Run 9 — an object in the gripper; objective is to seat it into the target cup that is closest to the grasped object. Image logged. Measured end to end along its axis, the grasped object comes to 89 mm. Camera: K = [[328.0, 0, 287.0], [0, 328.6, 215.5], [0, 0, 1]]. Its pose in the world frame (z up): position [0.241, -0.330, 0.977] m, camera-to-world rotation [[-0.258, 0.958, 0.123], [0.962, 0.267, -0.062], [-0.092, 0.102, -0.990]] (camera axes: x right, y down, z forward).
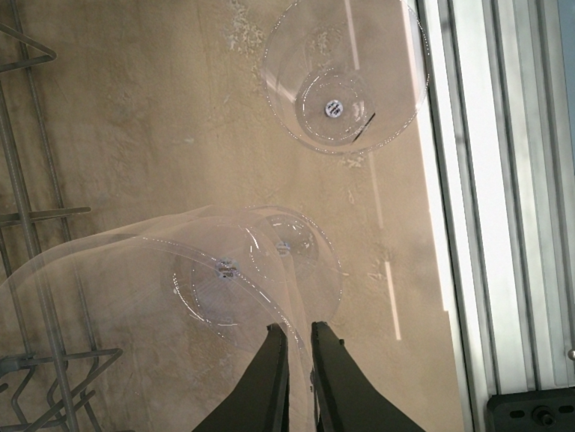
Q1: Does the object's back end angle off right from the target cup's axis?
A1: yes

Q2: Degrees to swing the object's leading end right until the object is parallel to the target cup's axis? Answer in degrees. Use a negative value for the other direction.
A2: 2.2

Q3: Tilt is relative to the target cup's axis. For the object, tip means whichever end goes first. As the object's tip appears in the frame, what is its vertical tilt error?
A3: Tip tilted up

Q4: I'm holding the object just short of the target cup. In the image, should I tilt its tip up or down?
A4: Down

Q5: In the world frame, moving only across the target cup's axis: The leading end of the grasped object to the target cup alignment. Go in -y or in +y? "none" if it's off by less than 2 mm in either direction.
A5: +y

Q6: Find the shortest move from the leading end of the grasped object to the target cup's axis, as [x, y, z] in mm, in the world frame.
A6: [6.2, 18.4, 0.0]

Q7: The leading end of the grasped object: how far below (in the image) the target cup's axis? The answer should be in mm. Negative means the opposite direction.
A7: -10.7

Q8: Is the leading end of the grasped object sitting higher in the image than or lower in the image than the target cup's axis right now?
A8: higher

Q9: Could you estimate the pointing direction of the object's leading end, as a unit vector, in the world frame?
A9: [-0.10, -0.07, -0.99]
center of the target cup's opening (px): (264, 281)
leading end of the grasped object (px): (228, 266)
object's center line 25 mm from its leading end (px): (215, 288)
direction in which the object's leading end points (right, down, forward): [0.05, -0.21, 0.98]
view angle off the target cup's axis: 19.5°
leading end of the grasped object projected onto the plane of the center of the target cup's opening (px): (234, 261)
